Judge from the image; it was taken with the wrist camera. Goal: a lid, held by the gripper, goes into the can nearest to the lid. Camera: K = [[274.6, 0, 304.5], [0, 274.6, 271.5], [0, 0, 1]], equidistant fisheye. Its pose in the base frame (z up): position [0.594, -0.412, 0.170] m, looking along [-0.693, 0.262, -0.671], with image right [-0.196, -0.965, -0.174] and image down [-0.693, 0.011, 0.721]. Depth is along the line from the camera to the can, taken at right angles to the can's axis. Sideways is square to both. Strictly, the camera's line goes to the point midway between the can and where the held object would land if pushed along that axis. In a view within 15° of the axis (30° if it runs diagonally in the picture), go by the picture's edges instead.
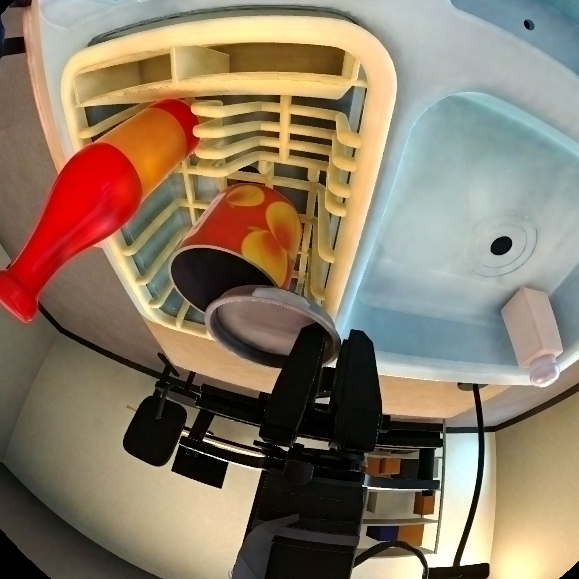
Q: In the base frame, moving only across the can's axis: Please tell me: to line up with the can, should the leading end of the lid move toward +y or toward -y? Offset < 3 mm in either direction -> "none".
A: +y
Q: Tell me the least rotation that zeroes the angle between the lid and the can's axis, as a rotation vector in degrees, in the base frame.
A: [-1, -1, 0]
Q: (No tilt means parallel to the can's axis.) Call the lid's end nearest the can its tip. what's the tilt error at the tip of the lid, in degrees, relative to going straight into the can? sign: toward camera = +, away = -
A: -2°
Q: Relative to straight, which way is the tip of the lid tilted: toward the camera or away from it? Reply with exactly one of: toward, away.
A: away
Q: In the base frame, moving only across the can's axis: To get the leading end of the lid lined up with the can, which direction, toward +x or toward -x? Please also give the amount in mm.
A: +x, 12.9 mm
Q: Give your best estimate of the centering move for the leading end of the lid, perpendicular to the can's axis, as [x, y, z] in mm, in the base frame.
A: [12.9, 26.7, 0.0]
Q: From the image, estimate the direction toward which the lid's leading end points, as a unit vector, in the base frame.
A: [-0.02, 0.02, -1.00]
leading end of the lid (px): (274, 325)
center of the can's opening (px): (223, 291)
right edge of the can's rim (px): (278, 312)
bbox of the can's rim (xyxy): [171, 247, 281, 324]
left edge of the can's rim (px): (170, 270)
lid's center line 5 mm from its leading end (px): (272, 334)
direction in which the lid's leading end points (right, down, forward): [0.16, -0.71, 0.69]
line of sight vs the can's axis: 57°
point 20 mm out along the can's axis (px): (208, 324)
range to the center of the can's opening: 14.1 cm
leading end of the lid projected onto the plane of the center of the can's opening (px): (279, 309)
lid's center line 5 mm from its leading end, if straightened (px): (271, 334)
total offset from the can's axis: 29.6 mm
